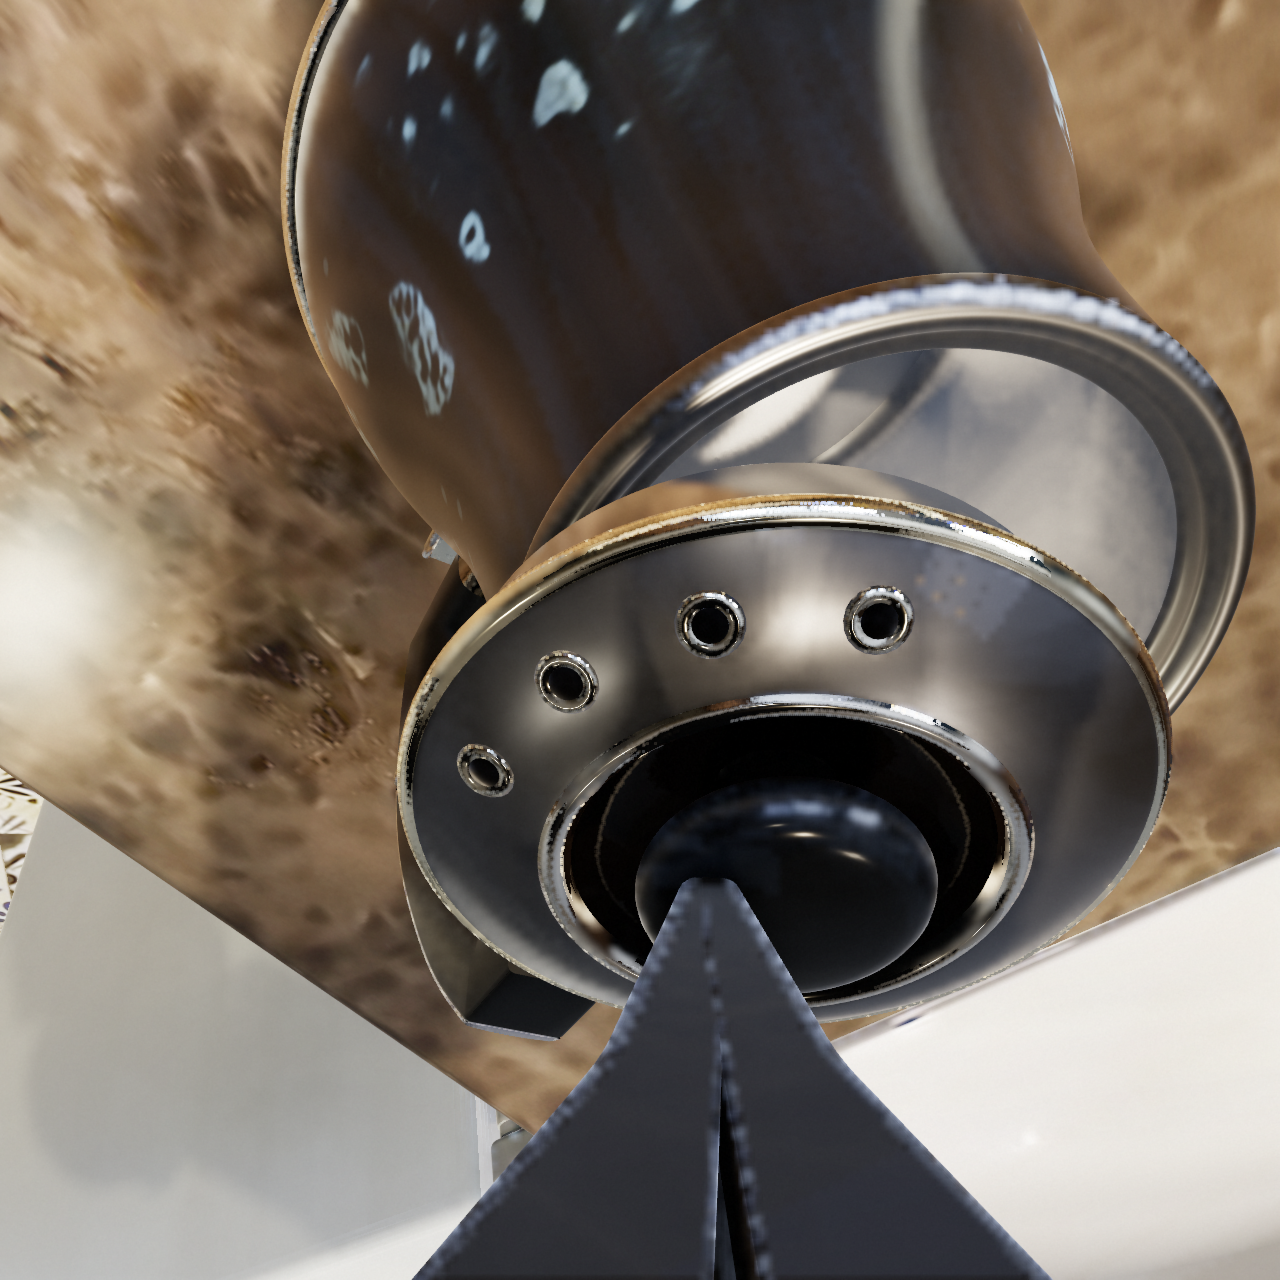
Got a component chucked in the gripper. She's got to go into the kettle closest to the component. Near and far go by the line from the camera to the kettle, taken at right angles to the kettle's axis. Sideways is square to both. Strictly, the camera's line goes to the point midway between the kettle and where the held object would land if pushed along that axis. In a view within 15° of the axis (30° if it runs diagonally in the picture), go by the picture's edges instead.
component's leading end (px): [766, 720]
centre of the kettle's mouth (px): [891, 659]
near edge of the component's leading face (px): [649, 480]
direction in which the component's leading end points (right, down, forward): [0.01, -0.65, 0.76]
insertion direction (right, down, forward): [-0.16, -0.63, 0.76]
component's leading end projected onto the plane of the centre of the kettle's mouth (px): [753, 682]
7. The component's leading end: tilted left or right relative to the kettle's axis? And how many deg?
right, 10°
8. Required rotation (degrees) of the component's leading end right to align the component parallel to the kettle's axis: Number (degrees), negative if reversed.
-10
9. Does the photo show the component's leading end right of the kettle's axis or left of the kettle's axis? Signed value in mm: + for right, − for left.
-16.1
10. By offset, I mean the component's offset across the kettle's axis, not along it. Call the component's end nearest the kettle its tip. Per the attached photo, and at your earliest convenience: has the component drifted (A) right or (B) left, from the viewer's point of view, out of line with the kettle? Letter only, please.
B
